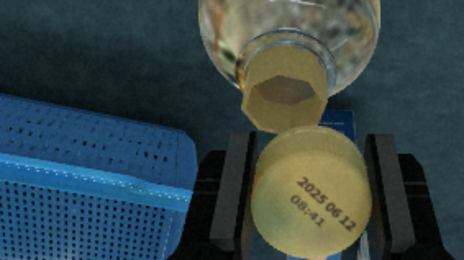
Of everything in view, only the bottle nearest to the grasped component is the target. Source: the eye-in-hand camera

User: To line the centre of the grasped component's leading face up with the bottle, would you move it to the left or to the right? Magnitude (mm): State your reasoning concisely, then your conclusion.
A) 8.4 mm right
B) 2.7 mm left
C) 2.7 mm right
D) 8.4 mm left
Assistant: Leading end at (310,176), bottle at (283,105)
Gap along the axis ≈ 19.1 mm
Pushed straight on, it lands at (311,128)
Its miss has a component of 28.1 px to the right
Scale that way ≈ 3.36 px/mm
Offset = 28.1 / 3.36 = 8.4 mm
Final answer: D

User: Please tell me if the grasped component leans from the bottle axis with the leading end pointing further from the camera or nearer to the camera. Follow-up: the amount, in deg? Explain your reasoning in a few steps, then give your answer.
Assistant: Leading end at (310,176)
10 mm back along its center line: (311,195)
If it were straight, that would be at (310,206)
The difference has a component of 9.0 px nearer to the camera
At about 2.5 px/mm, that's 9.0 / 2.5 = 3.6 mm
Its back end leans asin(3.6 / 10) = 21° that way, so its leading end points further from the camera
Final answer: 21 deg further

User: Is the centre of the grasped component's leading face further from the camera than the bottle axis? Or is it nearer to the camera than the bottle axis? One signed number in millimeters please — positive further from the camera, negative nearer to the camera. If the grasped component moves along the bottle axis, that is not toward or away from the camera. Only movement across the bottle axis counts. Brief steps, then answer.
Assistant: Leading end at (310,176), bottle at (283,105)
Gap along the axis ≈ 19.1 mm
Pushed straight on, it lands at (311,128)
Its miss has a component of 22.5 px further from the camera
Scale that way ≈ 2.48 px/mm
Offset = 22.5 / 2.48 = 9.1 mm
Final answer: 9.1
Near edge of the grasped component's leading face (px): (313,124)
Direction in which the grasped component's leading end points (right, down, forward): [-0.04, -0.28, 0.96]
